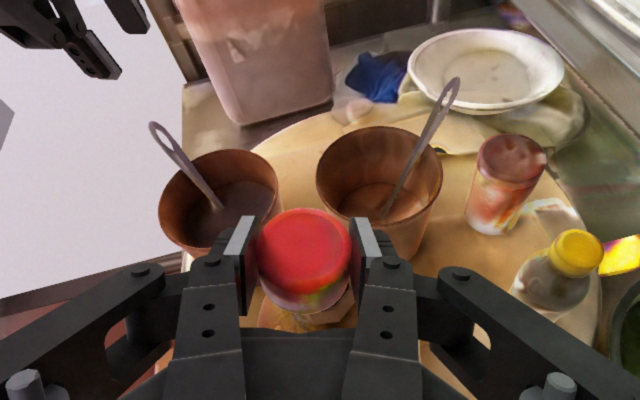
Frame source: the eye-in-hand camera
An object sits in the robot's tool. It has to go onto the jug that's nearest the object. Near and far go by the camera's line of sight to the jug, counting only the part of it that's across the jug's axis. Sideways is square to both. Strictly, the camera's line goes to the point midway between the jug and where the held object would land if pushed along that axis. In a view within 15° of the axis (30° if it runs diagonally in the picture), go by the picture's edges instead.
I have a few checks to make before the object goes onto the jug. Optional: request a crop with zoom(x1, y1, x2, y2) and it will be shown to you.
zoom(220, 220, 380, 380)
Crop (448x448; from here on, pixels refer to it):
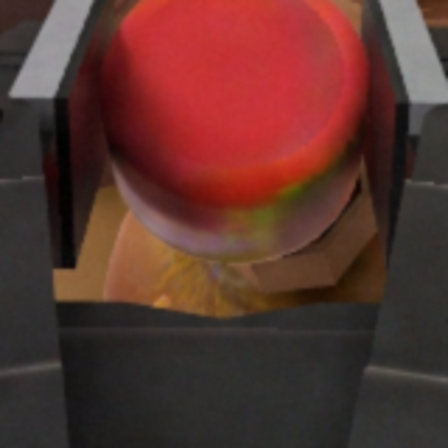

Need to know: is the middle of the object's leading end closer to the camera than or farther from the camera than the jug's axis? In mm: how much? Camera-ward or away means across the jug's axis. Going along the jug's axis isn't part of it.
2.5 mm closer

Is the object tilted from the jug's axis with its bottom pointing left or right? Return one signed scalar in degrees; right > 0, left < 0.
-10

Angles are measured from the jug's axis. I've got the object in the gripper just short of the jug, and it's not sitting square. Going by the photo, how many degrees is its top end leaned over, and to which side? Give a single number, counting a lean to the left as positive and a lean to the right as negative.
-10°

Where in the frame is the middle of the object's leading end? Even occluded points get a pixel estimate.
(236,147)

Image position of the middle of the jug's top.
(279,170)

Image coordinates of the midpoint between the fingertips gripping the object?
(236,70)

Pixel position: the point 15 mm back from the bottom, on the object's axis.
(236,95)

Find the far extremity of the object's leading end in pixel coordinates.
(199,47)

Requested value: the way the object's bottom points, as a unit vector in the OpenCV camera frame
[-0.03, 0.61, 0.79]

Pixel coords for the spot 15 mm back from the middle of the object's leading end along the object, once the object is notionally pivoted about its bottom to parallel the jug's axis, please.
(217,100)
